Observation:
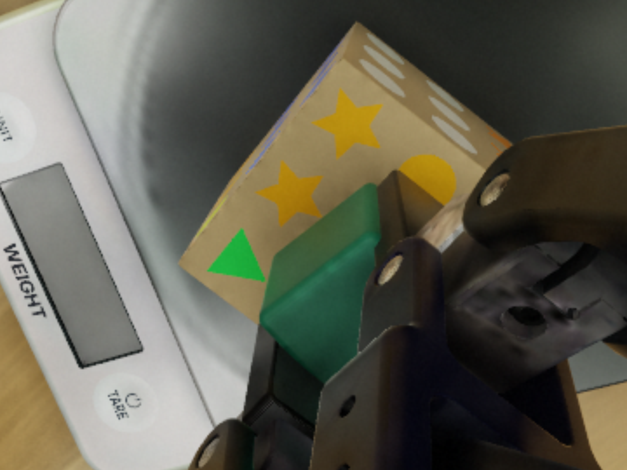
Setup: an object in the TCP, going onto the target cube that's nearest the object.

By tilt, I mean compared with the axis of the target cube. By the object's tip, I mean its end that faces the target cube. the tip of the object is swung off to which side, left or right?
left
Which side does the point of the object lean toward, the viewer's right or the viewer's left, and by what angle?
The viewer's left, 3°
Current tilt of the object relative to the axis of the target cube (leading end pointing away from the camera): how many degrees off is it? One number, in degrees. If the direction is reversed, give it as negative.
-2
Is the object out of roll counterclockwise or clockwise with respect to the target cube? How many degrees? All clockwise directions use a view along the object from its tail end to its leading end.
Clockwise, 11°
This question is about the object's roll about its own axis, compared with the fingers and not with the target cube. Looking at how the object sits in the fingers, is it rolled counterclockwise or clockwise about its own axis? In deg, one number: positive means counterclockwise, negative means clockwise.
-9
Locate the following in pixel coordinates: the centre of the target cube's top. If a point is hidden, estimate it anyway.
[365, 250]
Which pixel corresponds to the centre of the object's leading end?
[363, 264]
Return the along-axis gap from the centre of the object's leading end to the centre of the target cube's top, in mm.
7 mm
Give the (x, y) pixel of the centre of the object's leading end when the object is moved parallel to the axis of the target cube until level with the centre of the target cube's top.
[364, 250]
